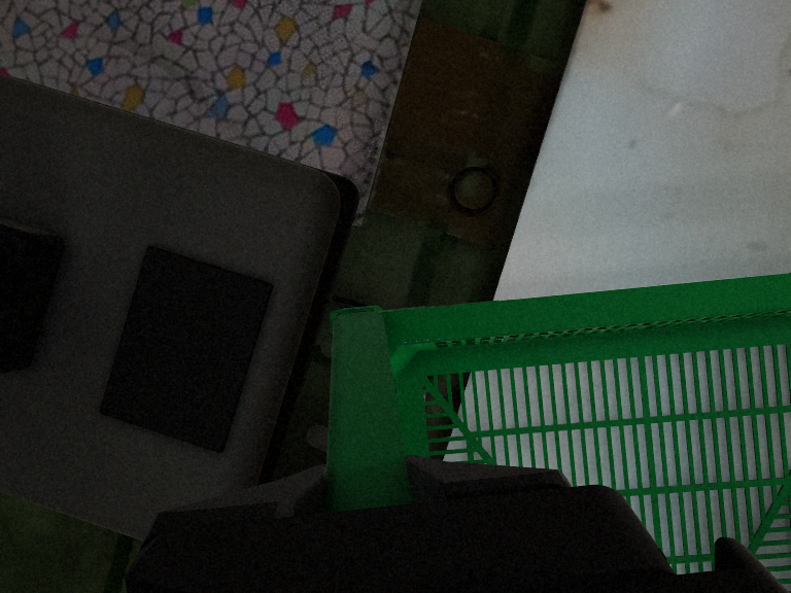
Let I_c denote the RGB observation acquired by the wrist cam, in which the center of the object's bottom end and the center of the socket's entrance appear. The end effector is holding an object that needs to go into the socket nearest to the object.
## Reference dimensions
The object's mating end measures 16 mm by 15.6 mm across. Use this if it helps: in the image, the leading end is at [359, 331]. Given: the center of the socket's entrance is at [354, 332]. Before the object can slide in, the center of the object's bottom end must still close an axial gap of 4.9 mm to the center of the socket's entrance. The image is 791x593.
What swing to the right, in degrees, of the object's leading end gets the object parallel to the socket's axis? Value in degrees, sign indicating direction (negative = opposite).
8

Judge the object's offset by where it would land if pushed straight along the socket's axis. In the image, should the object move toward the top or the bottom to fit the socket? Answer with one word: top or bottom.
bottom

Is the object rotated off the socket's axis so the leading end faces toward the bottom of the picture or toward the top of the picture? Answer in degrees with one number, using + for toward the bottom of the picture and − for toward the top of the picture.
-13

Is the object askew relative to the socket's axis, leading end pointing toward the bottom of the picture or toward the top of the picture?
up

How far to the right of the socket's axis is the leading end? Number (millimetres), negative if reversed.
2

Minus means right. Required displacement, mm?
2 mm
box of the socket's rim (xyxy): [332, 310, 376, 354]
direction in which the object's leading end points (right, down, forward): [-0.06, -0.25, 0.97]
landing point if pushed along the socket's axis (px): [360, 330]
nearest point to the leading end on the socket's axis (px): [352, 333]
